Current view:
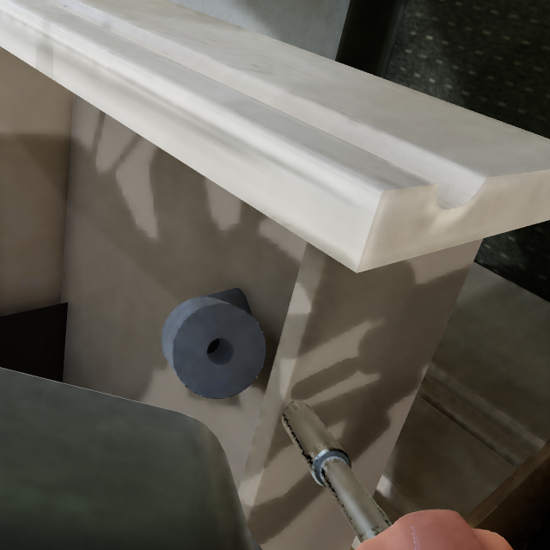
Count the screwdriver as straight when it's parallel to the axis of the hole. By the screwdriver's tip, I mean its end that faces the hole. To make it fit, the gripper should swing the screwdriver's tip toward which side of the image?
Left

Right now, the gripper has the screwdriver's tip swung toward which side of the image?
Right

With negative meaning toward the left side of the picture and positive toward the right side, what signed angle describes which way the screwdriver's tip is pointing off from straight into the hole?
+6.4°

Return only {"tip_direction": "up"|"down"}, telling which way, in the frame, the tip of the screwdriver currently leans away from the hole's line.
{"tip_direction": "up"}

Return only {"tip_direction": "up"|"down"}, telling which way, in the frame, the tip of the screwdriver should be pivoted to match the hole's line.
{"tip_direction": "down"}
